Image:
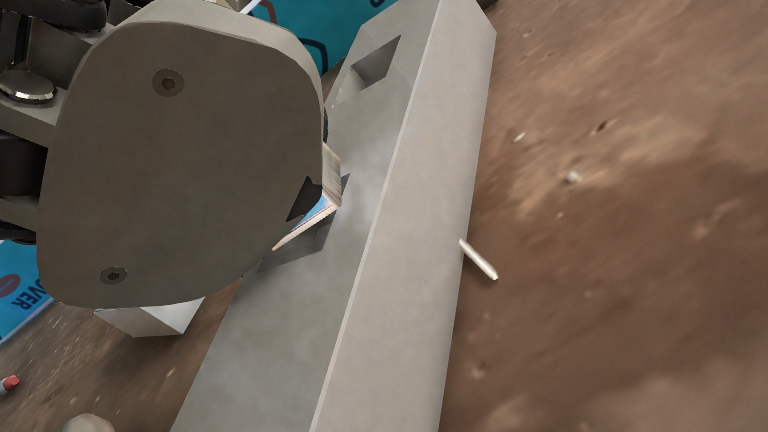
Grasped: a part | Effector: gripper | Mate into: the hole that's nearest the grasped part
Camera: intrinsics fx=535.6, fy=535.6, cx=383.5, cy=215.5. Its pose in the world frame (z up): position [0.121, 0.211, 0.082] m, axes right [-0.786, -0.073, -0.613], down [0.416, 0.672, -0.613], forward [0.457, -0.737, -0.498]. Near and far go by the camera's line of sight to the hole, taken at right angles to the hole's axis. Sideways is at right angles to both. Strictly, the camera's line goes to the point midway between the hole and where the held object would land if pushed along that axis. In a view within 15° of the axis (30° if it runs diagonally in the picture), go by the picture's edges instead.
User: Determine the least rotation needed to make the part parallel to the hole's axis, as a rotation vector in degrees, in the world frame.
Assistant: [-1, 2, 0]

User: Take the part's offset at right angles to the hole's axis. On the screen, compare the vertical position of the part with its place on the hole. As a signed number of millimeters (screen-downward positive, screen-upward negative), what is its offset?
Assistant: -4.2 mm

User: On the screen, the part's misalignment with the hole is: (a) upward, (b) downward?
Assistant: (a) upward

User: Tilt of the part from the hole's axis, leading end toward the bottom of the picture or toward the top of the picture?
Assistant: Down

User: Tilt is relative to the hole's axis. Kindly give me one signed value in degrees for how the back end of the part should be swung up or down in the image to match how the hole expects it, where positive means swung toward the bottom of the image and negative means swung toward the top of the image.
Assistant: +3°

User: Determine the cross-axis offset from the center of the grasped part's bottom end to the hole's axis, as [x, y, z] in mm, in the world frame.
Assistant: [2.6, 3.5, 0.0]

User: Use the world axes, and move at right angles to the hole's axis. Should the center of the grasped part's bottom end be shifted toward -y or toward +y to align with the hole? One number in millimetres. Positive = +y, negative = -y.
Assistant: 3.5

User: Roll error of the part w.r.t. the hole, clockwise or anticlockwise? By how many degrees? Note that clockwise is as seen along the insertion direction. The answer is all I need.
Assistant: Anticlockwise, 22 degrees

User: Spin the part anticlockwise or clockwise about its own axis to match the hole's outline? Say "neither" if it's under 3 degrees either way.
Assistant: Clockwise

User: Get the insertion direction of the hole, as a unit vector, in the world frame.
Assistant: [0.00, 0.00, -1.00]

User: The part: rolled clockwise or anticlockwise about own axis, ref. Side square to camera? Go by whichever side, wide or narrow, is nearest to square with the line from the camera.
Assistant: Clockwise

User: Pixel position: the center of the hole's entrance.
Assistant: (303, 222)

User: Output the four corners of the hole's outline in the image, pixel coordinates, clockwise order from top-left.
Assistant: (289, 201), (350, 172), (322, 250), (255, 274)

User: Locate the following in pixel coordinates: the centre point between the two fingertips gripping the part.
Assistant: (332, 171)

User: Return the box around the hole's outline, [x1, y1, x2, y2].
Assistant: [255, 172, 350, 274]

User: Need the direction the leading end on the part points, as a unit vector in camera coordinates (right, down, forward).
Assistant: [0.58, 0.64, 0.50]

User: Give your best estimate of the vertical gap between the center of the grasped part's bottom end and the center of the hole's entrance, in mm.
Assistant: 2.1 mm

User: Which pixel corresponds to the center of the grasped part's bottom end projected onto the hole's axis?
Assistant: (297, 217)

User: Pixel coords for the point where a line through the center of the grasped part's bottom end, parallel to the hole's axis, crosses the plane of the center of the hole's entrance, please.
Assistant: (314, 208)
